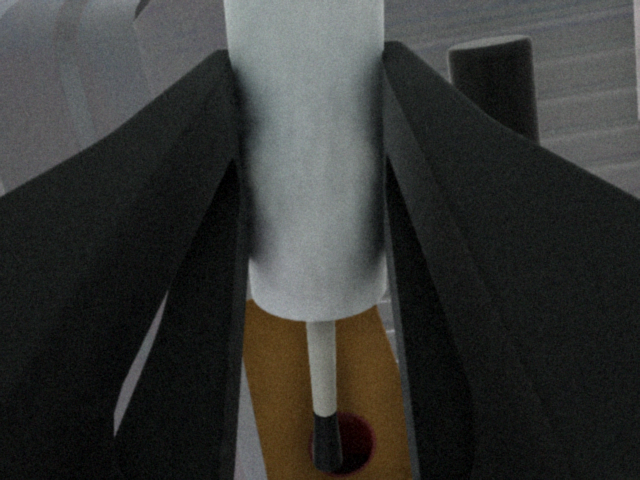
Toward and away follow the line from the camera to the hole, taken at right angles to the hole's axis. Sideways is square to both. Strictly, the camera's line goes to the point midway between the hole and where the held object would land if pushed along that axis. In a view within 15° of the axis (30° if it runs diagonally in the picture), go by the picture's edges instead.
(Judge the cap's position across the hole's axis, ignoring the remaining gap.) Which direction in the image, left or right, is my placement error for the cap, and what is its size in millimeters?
Left, 3.2 mm
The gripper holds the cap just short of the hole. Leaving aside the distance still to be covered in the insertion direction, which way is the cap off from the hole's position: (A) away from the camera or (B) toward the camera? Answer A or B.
B
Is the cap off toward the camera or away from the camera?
toward the camera
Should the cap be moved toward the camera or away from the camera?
away from the camera
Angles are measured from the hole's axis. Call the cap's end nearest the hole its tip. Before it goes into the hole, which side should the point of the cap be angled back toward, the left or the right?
It should be angled back toward the right.
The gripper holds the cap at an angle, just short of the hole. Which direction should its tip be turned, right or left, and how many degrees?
Right, 15 degrees
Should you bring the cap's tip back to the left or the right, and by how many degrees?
The right, 15°
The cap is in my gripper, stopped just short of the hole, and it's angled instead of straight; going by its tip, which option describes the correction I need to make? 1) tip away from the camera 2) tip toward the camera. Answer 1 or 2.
1
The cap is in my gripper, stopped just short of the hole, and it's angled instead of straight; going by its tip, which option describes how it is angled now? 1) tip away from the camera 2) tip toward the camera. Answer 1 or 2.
2
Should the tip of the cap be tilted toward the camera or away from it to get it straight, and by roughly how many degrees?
Away from the camera, 23°
